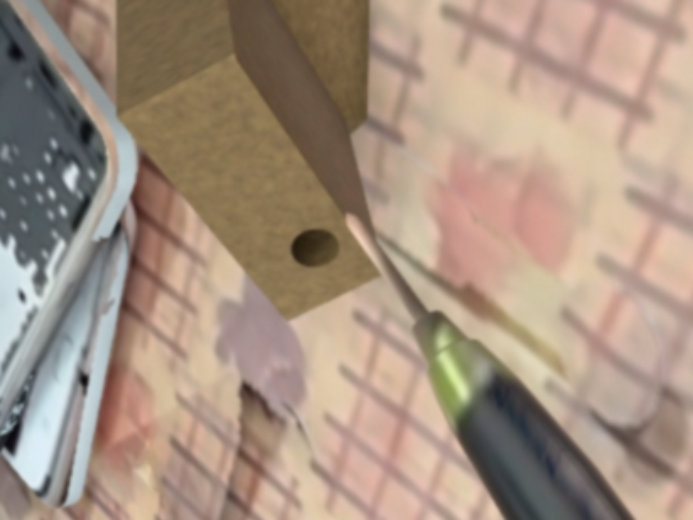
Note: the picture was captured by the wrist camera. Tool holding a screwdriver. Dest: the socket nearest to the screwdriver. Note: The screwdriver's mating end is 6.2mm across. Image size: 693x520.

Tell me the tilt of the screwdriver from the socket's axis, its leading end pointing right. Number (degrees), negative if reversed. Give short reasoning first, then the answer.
Leading end at (347, 213)
50 mm back along its center line: (509, 437)
If it were straight, that would be at (400, 443)
The difference has a component of 111.8 px right
At about 7.33 px/mm, that's 111.8 / 7.33 = 15.3 mm
Its back end leans asin(15.3 / 50) = 18° that way, so its leading end points left
So: -18
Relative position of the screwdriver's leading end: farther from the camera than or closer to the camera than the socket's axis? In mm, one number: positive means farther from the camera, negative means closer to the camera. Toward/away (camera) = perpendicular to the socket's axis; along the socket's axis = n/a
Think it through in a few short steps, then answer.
Leading end at (347, 213), socket at (315, 248)
Gap along the axis ≈ 2.0 mm
Pushed straight in, it lands at (345, 205)
Its miss has a component of 36.2 px closer to the camera
Scale that way ≈ 4.87 px/mm
Offset = 36.2 / 4.87 = 7.4 mm
So: -7.4
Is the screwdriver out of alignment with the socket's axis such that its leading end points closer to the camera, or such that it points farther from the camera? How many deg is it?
closer, 8°
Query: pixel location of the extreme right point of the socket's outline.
(339, 243)
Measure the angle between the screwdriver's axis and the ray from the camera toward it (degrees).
49°
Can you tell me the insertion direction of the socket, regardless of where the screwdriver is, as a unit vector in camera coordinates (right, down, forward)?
[-0.22, -0.73, 0.64]
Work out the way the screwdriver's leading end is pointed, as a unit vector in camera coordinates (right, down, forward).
[-0.51, -0.72, 0.47]
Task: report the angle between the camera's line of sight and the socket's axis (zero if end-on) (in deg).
39°
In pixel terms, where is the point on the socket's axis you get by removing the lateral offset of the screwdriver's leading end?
(316, 255)
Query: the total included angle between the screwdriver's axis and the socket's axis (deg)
20°
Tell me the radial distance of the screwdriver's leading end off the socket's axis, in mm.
9.8 mm
